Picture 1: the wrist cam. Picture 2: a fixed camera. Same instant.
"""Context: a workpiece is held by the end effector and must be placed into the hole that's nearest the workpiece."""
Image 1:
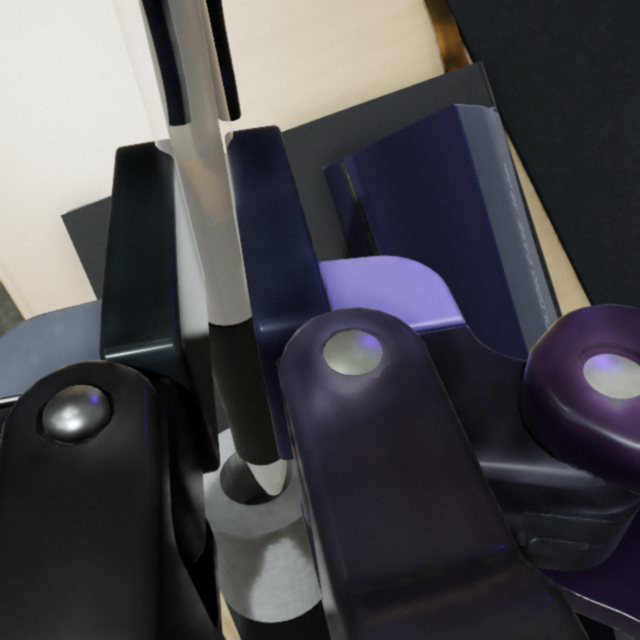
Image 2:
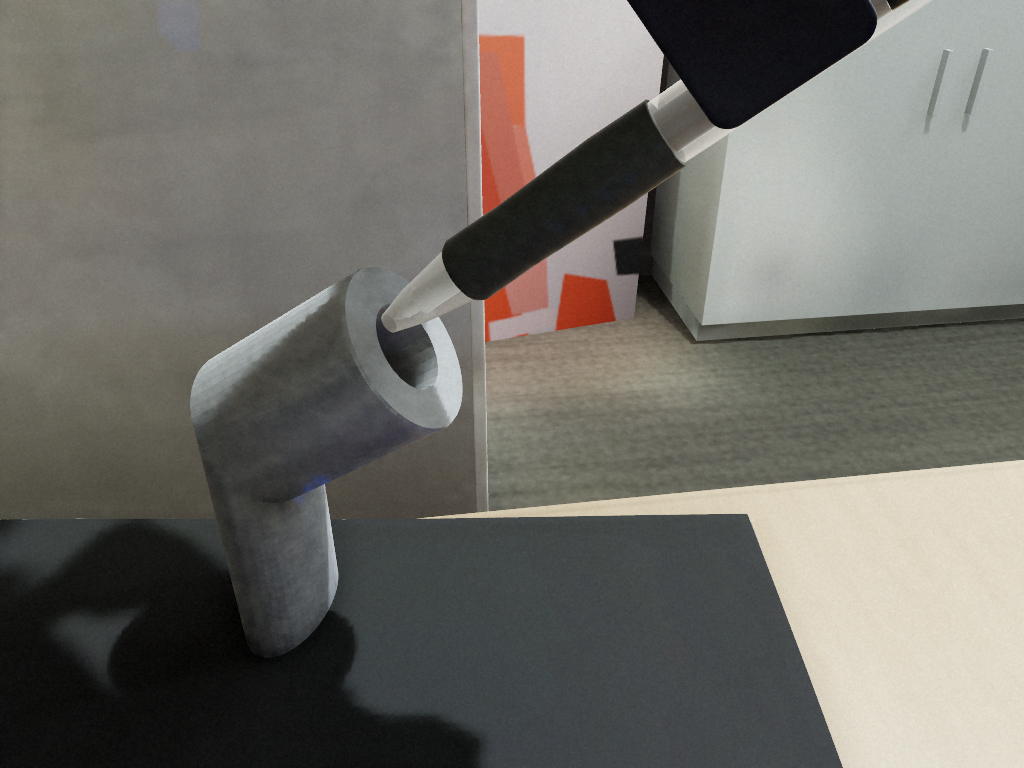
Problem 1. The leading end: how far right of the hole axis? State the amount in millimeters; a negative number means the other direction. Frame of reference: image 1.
+3.2
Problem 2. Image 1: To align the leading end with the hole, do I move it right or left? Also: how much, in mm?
3.2 mm left
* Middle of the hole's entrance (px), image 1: (256, 473)
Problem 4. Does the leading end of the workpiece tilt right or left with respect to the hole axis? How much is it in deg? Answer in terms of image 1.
1 degree right
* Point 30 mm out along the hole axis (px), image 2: (549, 271)
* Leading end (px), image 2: (389, 323)
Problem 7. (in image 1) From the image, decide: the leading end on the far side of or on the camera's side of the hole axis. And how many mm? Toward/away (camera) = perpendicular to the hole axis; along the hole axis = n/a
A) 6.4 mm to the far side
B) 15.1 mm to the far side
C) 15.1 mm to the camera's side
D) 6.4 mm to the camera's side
D
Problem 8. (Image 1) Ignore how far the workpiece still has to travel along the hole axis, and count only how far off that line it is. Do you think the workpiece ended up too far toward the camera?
Yes
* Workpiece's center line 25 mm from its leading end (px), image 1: (258, 419)
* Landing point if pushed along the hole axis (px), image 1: (275, 493)
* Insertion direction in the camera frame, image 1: [0.07, 0.76, 0.64]
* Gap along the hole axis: 1.9 mm
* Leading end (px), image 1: (274, 488)
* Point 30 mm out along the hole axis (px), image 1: (235, 380)
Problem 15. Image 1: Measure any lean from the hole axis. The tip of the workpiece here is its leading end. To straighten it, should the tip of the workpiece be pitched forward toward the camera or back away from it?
The tip should be pitched forward toward the camera.
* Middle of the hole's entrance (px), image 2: (408, 346)
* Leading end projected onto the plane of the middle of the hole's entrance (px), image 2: (380, 328)
